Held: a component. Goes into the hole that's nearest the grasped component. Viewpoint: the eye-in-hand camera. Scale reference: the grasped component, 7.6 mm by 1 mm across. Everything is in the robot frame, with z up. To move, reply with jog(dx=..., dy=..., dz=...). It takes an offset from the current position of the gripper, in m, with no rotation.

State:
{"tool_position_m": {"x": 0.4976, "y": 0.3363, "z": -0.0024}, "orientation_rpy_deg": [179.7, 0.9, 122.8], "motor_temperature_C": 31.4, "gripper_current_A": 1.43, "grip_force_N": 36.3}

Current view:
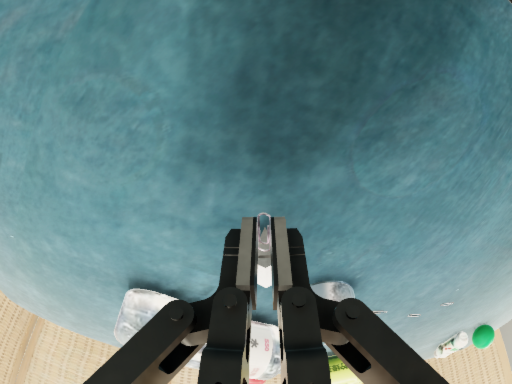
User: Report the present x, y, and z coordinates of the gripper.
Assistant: {"x": 0.4976, "y": 0.3363, "z": -0.0024}
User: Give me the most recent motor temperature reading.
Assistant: 31.4 C
